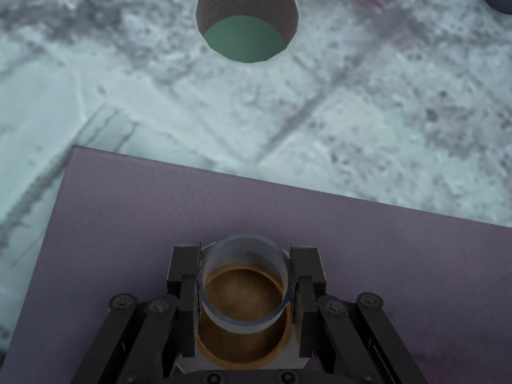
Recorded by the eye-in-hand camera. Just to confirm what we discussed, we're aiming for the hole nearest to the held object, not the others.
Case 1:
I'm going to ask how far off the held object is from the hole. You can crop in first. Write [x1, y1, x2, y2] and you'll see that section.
[110, 94, 400, 384]
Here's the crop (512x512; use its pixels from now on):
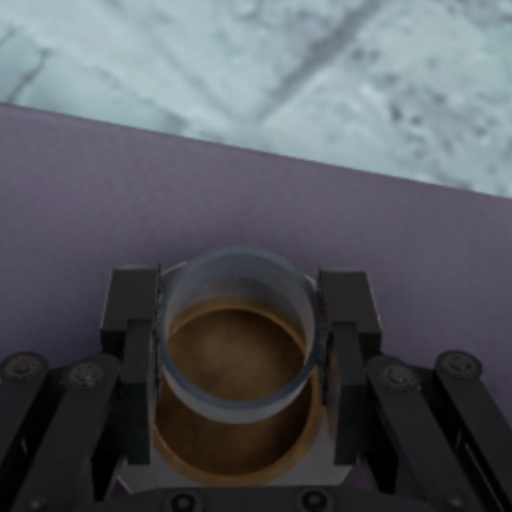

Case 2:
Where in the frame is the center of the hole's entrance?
(233, 391)

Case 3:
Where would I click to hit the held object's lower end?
(237, 343)

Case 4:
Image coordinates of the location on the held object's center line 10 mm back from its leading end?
(239, 330)

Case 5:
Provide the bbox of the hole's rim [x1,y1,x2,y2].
[147, 304, 318, 480]

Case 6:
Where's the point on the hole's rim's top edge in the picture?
(233, 304)

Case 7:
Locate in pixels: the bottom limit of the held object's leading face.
(237, 423)

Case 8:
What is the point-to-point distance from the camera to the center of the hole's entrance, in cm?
18.5 cm

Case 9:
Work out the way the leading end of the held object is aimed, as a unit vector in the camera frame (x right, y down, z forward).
[-0.05, 0.40, 0.91]

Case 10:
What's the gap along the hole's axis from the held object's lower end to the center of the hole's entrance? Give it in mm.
Unclear from nearly end-on: probably 0 to 17 mm. A side view would settle it.

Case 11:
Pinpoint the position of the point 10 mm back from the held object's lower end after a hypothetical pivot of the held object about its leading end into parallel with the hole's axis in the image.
(239, 341)

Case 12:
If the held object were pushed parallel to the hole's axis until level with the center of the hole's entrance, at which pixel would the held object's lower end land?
(235, 345)

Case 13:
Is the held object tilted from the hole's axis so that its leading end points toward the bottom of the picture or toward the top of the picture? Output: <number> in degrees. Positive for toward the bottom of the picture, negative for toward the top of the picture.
11

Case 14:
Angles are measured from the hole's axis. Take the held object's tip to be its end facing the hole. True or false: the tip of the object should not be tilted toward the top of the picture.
False

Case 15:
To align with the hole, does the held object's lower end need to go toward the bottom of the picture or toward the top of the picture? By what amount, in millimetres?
8.7 mm down

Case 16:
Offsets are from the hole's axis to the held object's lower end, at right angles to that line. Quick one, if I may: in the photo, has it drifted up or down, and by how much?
Up, 8.7 mm

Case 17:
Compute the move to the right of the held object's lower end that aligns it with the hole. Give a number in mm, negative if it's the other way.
-0.5

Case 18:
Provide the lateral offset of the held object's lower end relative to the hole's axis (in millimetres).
8.7
